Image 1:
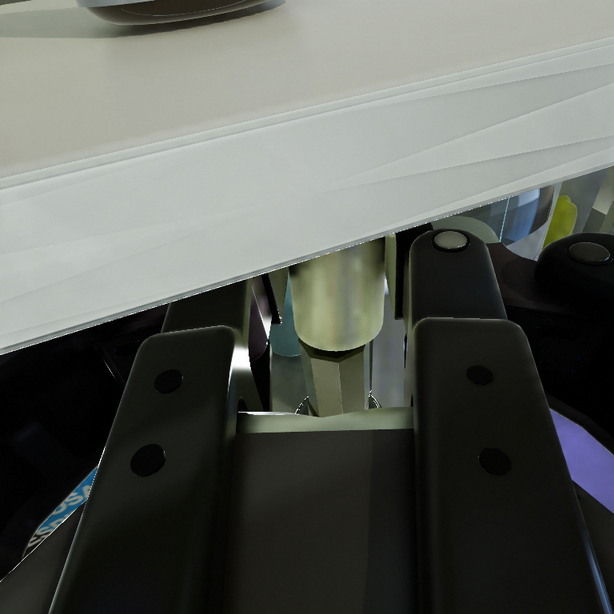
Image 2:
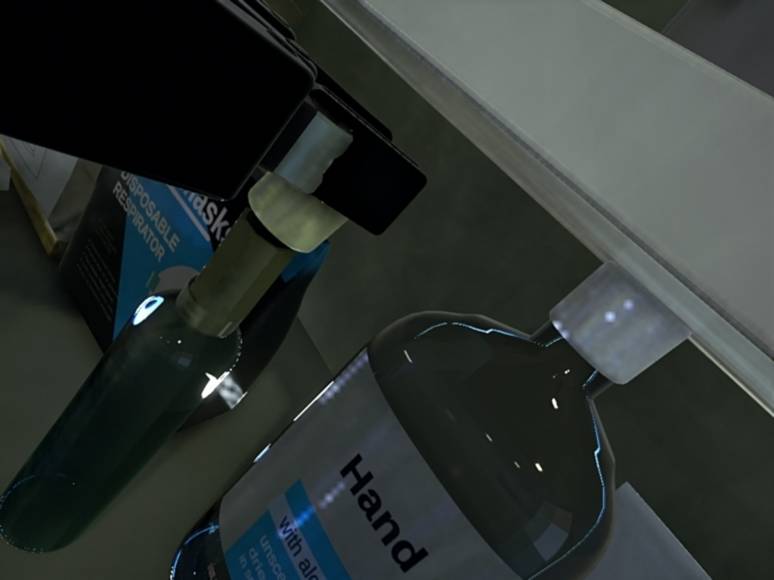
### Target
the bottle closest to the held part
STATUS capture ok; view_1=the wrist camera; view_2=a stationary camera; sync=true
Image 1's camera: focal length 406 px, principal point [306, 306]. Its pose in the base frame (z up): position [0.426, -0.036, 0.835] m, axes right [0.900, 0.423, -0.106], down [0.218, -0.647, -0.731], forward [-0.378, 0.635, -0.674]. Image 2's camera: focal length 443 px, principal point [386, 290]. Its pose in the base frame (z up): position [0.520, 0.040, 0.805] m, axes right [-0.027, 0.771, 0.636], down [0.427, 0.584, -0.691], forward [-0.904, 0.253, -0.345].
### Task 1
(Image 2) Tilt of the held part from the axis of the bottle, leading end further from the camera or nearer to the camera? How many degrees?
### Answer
nearer, 3 degrees
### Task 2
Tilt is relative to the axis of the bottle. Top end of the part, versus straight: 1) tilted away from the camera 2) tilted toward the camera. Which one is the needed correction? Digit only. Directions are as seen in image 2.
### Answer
2
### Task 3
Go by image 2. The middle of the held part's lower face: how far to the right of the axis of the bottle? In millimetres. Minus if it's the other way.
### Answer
0.8
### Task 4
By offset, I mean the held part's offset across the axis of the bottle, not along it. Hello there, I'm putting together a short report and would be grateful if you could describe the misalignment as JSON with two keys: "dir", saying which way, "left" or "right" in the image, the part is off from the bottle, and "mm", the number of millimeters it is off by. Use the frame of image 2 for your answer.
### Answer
{"dir": "right", "mm": 0.8}
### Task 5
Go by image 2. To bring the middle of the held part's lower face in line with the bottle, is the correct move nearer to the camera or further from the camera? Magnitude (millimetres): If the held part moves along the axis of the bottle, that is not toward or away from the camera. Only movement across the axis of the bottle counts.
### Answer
further, 1.5 mm
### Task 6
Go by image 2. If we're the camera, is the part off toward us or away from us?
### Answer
toward us
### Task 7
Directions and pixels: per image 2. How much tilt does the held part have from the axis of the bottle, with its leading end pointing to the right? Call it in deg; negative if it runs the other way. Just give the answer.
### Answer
-8
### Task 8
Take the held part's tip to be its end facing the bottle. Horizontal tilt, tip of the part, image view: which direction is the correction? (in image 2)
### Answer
Right
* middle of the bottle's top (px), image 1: [333, 335]
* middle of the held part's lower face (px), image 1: [338, 324]
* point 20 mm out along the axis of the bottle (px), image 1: [328, 282]
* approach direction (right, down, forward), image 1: [0.11, 0.73, 0.67]
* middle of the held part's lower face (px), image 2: [279, 222]
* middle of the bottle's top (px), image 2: [271, 229]
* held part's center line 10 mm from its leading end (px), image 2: [302, 200]
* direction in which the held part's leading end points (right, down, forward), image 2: [-0.74, 0.62, 0.26]
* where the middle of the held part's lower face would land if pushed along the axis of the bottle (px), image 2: [272, 233]
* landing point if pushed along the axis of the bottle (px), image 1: [339, 334]
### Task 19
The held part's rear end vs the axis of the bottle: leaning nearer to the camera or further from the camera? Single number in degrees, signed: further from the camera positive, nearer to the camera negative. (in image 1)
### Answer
9
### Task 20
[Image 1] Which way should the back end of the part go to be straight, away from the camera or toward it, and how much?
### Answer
Toward the camera, 9 degrees.
